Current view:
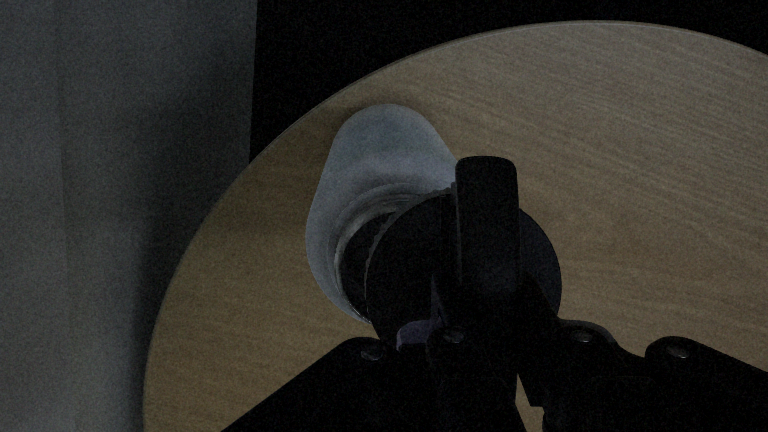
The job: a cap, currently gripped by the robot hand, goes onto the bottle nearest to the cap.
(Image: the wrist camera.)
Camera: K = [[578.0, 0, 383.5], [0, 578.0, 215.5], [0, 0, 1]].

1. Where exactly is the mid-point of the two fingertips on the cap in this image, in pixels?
(480, 300)
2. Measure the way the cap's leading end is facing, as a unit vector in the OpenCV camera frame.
[-0.03, -0.11, 0.99]
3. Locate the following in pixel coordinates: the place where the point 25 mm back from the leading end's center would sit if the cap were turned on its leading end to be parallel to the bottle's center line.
(465, 306)
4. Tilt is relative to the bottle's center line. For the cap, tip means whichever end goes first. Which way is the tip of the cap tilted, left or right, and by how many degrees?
Left, 3 degrees
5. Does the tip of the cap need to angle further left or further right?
Further right
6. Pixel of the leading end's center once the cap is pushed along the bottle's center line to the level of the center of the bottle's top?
(447, 254)
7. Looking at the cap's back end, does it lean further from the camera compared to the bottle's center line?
no
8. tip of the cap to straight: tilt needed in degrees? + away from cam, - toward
-10°
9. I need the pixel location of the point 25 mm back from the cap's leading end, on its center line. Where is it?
(466, 293)
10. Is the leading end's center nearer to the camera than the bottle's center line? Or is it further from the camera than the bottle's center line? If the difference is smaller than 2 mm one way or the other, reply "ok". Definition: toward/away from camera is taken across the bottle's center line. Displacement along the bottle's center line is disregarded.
nearer
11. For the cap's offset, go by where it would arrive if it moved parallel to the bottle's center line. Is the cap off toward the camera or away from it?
toward
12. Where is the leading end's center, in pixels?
(455, 277)
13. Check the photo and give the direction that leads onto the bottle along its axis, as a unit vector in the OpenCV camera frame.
[-0.02, -0.29, 0.96]
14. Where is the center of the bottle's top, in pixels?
(403, 272)
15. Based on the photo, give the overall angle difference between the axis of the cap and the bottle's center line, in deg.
11
